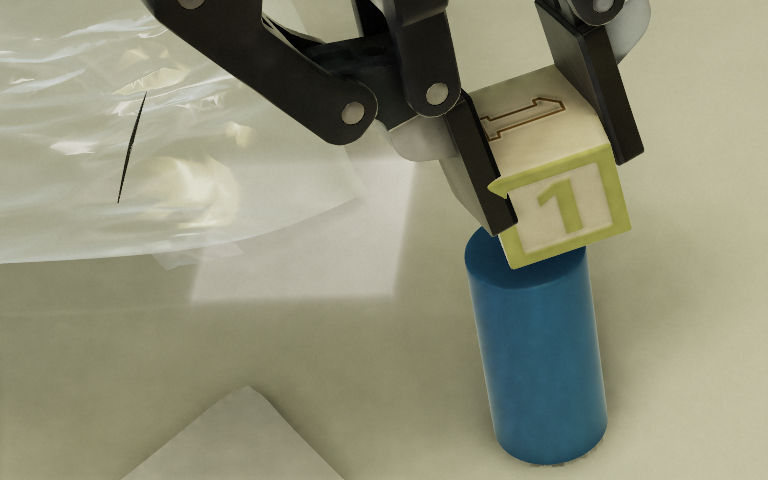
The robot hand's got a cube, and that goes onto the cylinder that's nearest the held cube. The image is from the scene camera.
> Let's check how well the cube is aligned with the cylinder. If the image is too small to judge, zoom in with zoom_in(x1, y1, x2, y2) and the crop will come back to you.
zoom_in(420, 40, 720, 340)
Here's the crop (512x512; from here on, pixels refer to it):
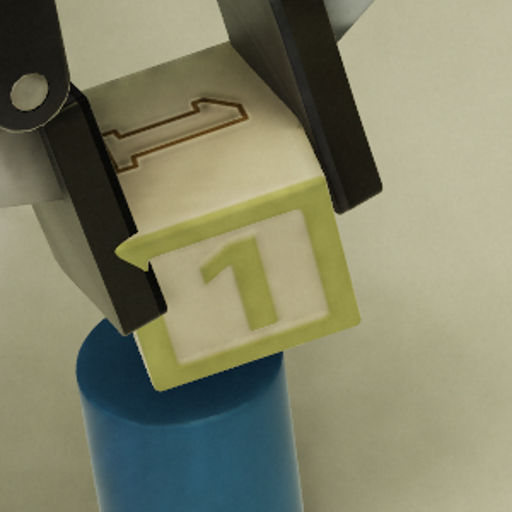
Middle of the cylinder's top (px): (178, 355)
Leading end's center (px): (228, 284)
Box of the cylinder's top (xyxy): [75, 288, 282, 424]
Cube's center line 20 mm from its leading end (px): (200, 186)
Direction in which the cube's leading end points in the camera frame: [0.24, 0.65, 0.72]
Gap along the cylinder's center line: 10 mm
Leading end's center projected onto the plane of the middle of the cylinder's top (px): (236, 341)
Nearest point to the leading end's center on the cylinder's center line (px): (169, 298)

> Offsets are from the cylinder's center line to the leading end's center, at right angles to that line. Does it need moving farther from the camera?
No.

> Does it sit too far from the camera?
Yes.

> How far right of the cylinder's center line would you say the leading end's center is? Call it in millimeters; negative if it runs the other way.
8

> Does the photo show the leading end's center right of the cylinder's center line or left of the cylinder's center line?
Right

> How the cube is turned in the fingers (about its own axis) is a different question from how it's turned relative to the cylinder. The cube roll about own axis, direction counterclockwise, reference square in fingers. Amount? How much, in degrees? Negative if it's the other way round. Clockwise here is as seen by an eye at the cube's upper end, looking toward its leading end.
-14

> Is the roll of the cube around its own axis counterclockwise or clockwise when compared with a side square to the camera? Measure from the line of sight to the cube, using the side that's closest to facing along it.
Counterclockwise

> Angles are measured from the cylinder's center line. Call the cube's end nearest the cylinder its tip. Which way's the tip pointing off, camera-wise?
Away from the camera.

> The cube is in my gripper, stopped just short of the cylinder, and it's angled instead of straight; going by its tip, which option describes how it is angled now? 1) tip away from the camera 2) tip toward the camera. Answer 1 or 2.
1
